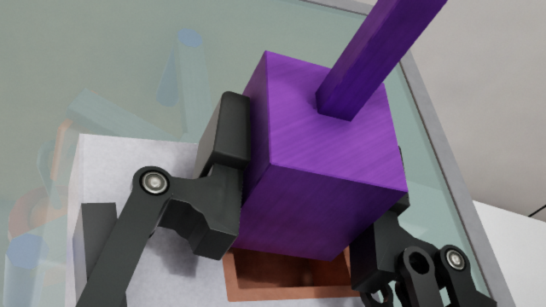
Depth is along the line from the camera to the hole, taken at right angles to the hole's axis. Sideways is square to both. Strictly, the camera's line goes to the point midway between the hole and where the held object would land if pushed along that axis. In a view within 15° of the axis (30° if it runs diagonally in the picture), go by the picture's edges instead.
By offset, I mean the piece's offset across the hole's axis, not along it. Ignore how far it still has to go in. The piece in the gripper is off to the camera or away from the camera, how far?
Away from the camera, 2.0 mm.
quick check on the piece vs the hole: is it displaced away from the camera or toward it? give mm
away from the camera, 2.0 mm
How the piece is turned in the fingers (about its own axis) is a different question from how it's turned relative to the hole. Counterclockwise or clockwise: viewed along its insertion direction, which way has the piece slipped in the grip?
It has slipped counterclockwise in the grip.
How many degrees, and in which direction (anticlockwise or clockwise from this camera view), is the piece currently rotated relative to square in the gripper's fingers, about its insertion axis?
5°, anticlockwise
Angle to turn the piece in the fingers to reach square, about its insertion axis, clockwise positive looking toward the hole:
+5°
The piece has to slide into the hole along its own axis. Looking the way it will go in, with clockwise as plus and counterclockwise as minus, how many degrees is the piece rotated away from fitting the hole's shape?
+9°
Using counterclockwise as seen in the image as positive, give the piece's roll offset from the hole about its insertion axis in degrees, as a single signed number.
-9
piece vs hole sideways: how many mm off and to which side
7.4 mm, left
